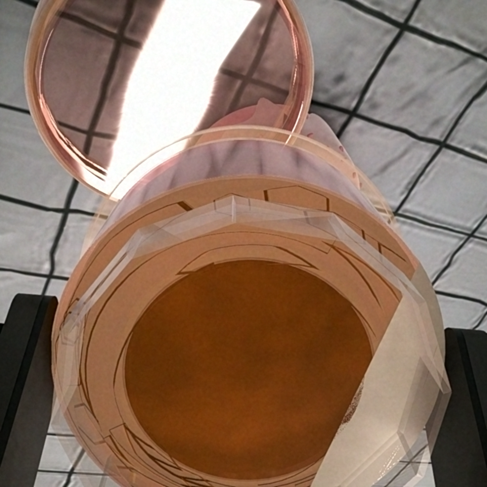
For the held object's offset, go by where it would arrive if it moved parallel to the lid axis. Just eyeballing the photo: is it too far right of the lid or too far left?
It's too far right.

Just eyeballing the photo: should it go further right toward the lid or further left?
It should go further left.

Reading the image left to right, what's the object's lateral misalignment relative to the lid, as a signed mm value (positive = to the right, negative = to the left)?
+4.3 mm

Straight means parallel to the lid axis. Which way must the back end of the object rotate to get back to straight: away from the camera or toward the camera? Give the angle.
Away from the camera, 23°

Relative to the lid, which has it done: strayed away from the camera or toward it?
away

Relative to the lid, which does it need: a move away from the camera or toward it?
toward

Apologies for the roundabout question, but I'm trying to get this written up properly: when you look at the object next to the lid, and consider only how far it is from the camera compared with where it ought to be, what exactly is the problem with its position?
It's too far from the camera

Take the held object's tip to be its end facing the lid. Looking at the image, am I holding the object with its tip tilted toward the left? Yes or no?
No
